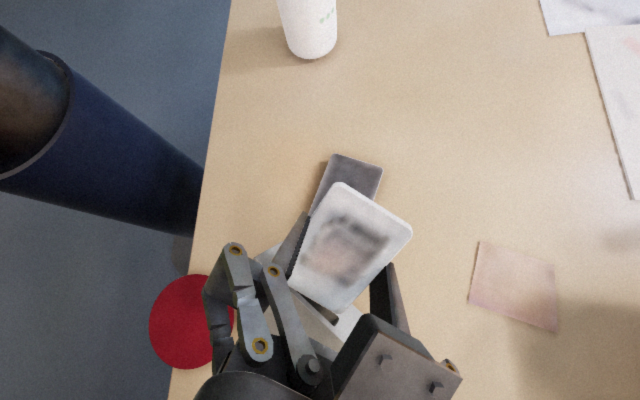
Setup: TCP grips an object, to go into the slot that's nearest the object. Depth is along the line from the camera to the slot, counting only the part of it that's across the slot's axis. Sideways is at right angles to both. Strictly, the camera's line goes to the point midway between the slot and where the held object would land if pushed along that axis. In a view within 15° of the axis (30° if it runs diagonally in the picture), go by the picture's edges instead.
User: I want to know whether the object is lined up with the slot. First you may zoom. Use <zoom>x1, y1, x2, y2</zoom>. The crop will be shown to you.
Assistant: <zoom>210, 190, 420, 400</zoom>
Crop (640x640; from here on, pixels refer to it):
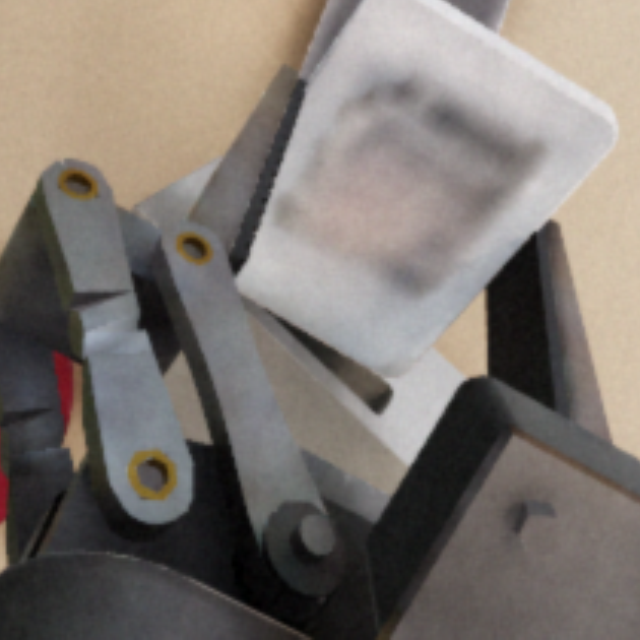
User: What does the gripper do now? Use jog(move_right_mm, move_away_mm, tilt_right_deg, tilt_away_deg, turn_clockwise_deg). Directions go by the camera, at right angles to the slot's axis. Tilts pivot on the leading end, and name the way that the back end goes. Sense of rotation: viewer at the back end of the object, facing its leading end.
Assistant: jog(0.4, 9.6, -1, -1, 19)
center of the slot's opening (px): [296, 318]
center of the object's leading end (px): [296, 315]
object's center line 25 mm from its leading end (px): [345, 252]
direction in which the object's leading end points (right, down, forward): [-0.51, 0.76, 0.41]
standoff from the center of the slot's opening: 9.2 mm
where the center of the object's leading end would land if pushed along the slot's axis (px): [279, 337]
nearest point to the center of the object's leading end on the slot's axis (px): [312, 296]
